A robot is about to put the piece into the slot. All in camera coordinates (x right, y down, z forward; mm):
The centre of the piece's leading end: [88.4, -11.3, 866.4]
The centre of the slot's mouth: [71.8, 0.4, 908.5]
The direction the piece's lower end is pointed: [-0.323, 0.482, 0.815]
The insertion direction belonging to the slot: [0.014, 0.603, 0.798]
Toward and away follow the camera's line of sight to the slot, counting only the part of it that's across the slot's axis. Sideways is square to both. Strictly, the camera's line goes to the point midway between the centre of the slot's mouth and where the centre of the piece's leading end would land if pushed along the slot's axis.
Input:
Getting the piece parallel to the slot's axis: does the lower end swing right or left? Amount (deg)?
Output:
20° right
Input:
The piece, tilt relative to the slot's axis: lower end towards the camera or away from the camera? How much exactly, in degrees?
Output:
4° away
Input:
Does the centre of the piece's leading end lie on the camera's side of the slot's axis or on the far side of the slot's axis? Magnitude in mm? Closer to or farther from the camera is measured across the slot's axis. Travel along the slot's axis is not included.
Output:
13.7 mm to the camera's side
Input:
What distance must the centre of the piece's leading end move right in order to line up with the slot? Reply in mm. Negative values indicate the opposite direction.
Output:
-19.1
